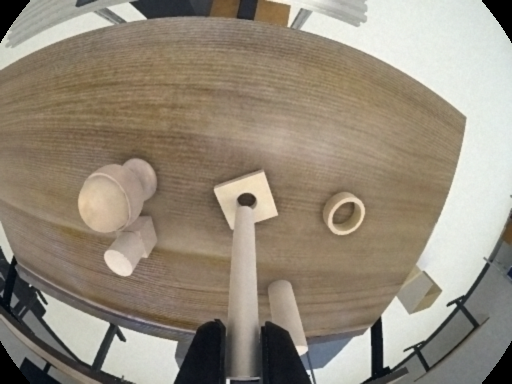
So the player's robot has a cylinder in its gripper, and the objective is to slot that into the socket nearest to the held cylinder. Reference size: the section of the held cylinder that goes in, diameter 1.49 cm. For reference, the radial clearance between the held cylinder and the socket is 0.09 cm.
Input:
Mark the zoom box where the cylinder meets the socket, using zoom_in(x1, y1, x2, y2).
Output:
zoom_in(200, 160, 310, 270)
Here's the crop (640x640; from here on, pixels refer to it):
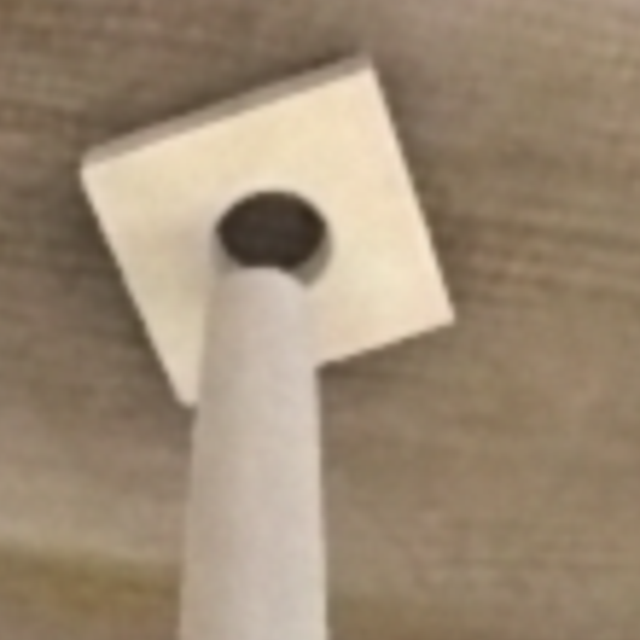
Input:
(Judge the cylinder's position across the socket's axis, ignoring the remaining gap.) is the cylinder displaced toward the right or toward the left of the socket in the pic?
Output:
toward the left
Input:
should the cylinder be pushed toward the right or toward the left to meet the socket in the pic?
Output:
toward the right
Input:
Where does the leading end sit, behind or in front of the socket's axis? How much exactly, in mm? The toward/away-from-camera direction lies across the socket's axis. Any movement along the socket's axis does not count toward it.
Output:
Behind, 2 mm
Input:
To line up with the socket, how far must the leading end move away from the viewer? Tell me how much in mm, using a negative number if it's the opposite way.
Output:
-2
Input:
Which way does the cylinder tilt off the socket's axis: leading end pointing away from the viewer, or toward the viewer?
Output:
Toward
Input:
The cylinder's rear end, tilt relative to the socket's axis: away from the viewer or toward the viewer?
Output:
Away
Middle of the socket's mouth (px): (271, 246)
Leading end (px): (258, 311)
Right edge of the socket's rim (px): (330, 244)
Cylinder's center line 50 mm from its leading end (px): (259, 596)
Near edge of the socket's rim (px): (270, 191)
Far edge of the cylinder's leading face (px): (260, 354)
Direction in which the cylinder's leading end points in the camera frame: [-0.05, -0.51, 0.86]
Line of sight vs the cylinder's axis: 36°
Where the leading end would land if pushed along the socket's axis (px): (258, 258)
